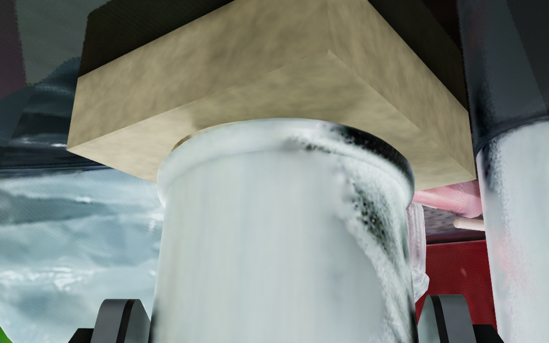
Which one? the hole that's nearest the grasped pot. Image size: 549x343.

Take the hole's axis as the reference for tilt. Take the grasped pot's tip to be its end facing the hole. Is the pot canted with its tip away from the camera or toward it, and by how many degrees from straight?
Tip away from the camera, 7°

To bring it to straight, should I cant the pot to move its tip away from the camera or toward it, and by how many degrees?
Tip toward the camera, 7°

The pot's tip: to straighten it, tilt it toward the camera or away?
Toward, by 7°.

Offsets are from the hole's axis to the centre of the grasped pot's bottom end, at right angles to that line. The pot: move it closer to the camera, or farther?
Farther

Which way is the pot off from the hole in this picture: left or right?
right

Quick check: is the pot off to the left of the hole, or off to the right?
It's off to the right.

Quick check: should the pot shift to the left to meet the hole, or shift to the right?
It should shift to the left.
